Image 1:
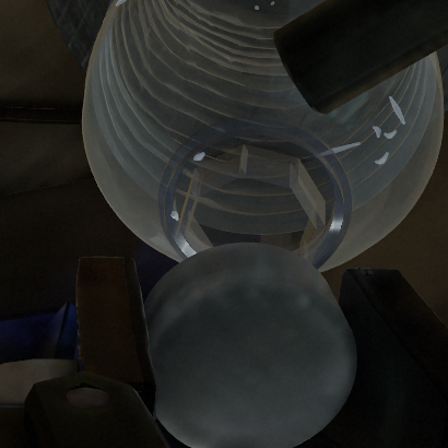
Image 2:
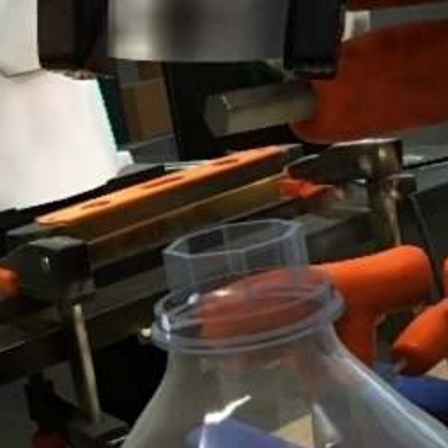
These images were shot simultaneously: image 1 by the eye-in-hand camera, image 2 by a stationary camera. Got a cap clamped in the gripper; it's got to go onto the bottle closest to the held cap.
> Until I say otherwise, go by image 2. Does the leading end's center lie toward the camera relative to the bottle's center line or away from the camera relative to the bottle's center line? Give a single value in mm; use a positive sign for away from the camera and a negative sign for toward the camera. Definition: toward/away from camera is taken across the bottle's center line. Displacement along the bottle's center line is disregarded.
+0.6
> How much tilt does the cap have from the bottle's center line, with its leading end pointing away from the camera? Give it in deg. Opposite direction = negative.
+1
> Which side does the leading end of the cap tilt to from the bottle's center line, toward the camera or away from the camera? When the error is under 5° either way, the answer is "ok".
ok
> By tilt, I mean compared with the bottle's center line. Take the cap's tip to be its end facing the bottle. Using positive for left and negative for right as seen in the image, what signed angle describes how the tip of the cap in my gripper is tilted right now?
12°
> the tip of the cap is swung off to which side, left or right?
left
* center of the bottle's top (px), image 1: x=249, y=232
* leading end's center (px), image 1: x=236, y=331
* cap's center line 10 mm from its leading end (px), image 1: x=249, y=376
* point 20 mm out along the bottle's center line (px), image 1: x=242, y=303
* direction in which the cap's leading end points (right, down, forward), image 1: [0.00, -0.51, 0.86]
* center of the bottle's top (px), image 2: x=231, y=237
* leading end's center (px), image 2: x=196, y=55
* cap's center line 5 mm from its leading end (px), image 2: x=197, y=20
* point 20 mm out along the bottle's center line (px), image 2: x=208, y=107
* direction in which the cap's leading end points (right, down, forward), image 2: [0.00, 0.95, 0.30]
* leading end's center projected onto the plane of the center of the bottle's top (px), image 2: x=228, y=237
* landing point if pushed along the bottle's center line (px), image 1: x=246, y=228
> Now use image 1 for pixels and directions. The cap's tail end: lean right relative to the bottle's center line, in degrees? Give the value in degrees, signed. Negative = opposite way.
+12
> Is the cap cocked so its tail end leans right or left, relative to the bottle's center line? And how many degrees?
right, 12°
